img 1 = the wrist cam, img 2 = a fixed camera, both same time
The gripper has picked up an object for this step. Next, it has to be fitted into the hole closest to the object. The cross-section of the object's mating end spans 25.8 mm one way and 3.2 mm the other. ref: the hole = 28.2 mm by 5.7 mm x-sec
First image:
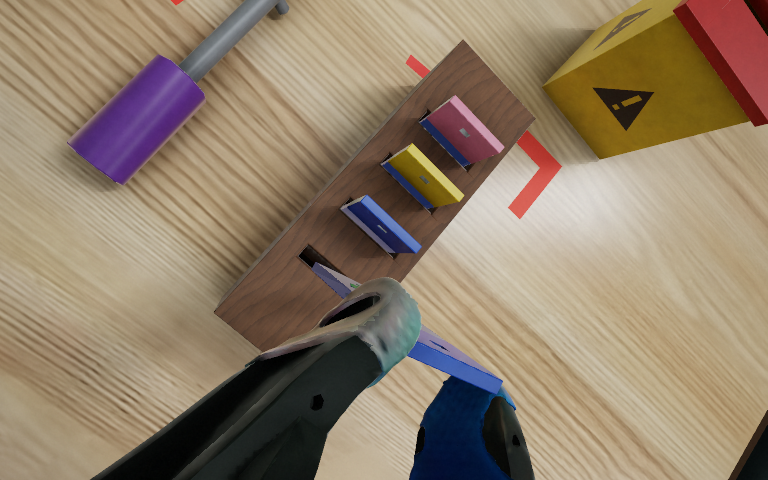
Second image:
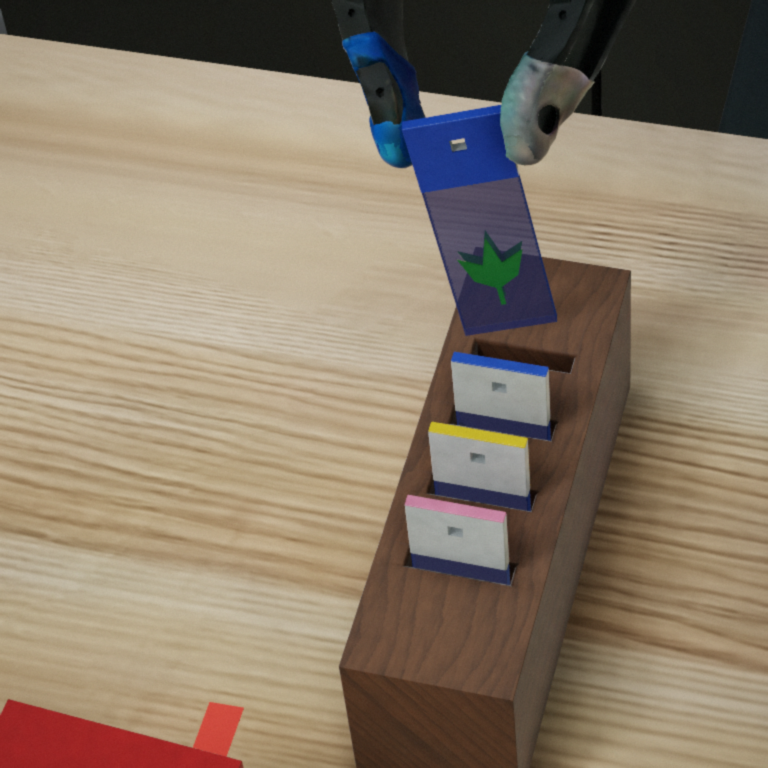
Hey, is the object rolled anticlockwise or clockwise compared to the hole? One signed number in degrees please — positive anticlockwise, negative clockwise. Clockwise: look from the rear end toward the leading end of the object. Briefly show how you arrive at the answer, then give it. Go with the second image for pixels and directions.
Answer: Across its leading end, its midline runs from (465, 332) to (557, 318)
Matched to the hole, that would run from (466, 323) to (556, 326)
So it's rolled about 15° anticlockwise
Final answer: 15

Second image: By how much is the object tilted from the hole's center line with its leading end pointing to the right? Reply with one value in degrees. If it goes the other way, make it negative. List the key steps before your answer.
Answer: Leading end at (511, 325)
50 mm back along its center line: (472, 191)
If it were straight, that would be at (504, 203)
The difference has a component of 31.0 px to the left
At about 3.84 px/mm, that's 31.0 / 3.84 = 8.1 mm
Its rear end leans asin(8.1 / 50) = 9° that way, so its leading end points to the right
Final answer: 9

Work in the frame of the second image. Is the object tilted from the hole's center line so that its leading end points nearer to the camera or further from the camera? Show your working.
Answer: Leading end at (511, 325)
50 mm back along its center line: (472, 191)
If it were straight, that would be at (504, 203)
The difference has a component of 15.6 px further from the camera
At about 2.84 px/mm, that's 15.6 / 2.84 = 5.5 mm
Its rear end leans asin(5.5 / 50) = 6° that way, so its leading end points nearer to the camera
Final answer: nearer

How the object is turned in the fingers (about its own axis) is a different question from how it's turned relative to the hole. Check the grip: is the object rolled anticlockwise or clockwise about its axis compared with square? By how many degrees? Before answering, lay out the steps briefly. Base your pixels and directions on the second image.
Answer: Across its leading end, its midline runs from (465, 332) to (557, 318)
Square in the fingers, that would run from (466, 323) to (555, 326)
So it's rolled about 15° anticlockwise
Final answer: anticlockwise, 15°

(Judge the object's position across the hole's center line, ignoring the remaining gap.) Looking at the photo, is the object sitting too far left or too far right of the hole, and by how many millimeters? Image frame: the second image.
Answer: Too far left, 2.9 mm

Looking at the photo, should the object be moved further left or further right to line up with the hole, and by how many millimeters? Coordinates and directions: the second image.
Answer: Further right, 2.9 mm
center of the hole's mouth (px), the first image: (331, 275)
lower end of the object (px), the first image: (345, 281)
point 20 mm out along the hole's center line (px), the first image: (341, 278)
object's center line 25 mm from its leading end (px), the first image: (369, 300)
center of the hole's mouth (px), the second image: (523, 355)
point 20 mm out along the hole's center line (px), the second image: (521, 309)
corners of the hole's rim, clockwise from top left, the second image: (476, 338), (576, 355), (571, 372), (470, 356)
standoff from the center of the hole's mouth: 13.4 mm
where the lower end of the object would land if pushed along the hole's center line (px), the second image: (512, 355)
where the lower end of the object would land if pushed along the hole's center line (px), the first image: (337, 278)

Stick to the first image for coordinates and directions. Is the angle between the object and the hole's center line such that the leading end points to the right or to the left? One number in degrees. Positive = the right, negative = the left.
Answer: -6

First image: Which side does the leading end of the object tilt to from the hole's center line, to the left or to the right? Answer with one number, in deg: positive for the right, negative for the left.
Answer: -6
